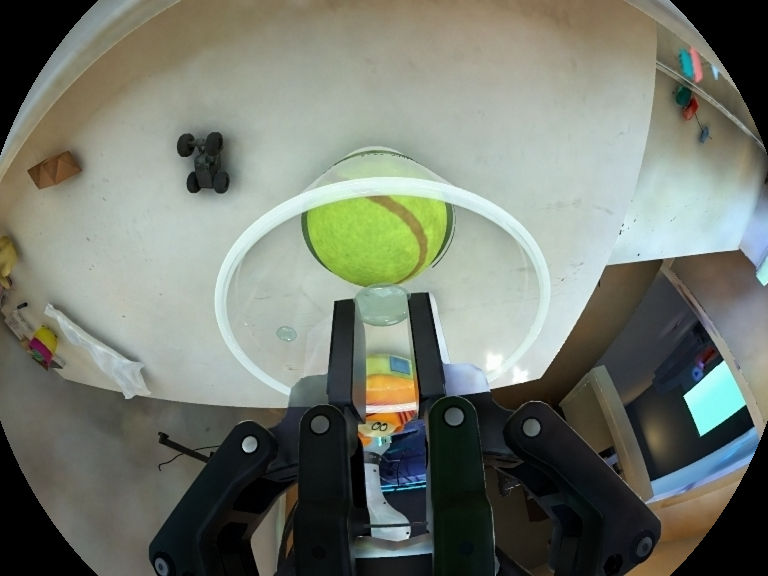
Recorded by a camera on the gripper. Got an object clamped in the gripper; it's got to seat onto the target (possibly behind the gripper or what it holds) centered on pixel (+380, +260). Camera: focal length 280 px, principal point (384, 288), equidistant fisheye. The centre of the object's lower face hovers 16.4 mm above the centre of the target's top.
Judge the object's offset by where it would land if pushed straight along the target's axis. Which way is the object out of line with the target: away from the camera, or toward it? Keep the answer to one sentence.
It is out of line away from the camera.
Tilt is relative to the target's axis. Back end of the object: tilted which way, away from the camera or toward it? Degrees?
Away from the camera, 8°
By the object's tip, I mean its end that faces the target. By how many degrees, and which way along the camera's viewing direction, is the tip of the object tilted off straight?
8° toward the camera
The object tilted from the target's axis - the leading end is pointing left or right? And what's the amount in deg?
Right, 1°
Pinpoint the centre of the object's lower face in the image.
(382, 298)
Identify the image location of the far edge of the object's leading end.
(384, 314)
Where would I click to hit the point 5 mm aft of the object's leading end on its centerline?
(383, 310)
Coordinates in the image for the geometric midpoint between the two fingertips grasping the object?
(384, 314)
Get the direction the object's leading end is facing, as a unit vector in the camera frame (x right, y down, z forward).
[-0.05, -0.78, 0.62]
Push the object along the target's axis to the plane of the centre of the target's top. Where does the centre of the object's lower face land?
(380, 268)
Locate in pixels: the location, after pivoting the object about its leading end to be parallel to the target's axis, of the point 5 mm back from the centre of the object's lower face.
(383, 309)
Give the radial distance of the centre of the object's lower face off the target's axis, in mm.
3.7 mm
